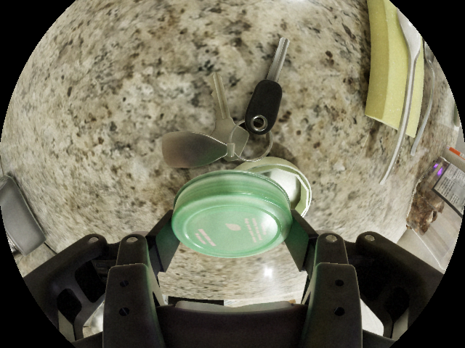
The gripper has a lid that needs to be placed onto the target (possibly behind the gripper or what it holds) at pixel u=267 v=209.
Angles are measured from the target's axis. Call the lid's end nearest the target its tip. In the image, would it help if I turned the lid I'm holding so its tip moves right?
No
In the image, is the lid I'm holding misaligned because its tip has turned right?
Yes
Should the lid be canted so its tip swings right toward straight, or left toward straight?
Left
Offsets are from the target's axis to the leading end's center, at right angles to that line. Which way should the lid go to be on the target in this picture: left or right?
right
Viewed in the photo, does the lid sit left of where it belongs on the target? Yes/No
Yes
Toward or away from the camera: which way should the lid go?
Away from the camera
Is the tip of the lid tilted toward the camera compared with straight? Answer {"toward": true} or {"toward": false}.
{"toward": true}
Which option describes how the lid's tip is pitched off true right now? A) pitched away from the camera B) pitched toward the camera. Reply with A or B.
B
